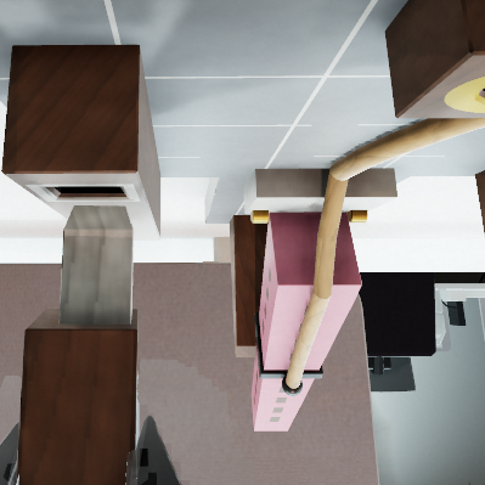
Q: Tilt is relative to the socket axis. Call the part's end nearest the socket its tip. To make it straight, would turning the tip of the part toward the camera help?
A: No
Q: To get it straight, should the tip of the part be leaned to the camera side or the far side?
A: Lean it 6.5° to the far side.
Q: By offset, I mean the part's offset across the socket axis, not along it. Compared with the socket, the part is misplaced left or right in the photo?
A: Right
